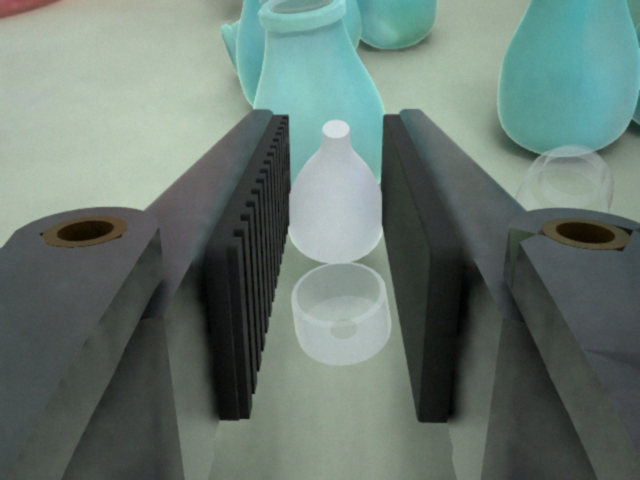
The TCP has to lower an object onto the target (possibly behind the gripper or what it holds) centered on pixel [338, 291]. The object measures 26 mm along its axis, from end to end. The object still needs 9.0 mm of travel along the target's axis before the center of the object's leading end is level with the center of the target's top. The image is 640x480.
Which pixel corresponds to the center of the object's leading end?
(335, 225)
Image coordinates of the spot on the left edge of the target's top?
(290, 298)
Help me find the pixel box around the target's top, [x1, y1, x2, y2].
[290, 260, 385, 326]
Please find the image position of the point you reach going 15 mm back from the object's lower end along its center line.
(336, 174)
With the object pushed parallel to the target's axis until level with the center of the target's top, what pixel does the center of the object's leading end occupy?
(340, 259)
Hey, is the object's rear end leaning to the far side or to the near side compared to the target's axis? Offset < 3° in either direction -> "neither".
Near side
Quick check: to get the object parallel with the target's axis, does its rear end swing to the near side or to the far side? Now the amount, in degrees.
15° to the far side
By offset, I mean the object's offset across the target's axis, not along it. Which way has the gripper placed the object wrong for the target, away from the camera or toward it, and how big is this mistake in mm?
Away from the camera, 9.9 mm.
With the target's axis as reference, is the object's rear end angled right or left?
Right
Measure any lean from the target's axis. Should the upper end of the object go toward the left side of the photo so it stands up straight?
Yes
